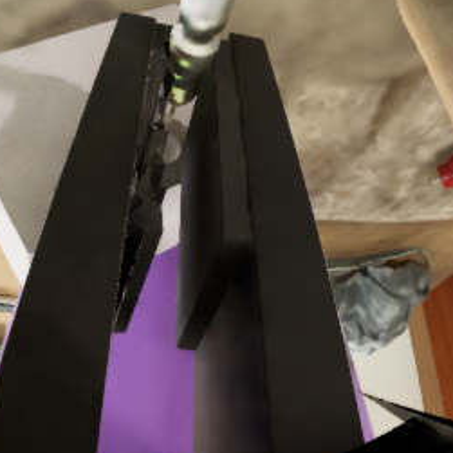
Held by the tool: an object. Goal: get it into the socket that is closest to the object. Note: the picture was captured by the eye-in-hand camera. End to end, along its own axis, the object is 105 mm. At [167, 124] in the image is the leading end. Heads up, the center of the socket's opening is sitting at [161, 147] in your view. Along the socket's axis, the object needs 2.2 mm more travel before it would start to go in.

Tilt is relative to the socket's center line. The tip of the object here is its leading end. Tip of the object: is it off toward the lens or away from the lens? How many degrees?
Away from the lens, 13.6°

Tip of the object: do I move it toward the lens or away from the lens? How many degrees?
Toward the lens, 13.6°

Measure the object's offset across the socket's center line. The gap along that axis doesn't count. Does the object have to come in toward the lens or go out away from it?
in

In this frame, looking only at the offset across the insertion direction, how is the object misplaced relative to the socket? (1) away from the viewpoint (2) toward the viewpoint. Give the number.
1
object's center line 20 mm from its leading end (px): [183, 76]
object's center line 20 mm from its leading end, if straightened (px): [186, 57]
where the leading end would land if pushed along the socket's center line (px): [165, 131]
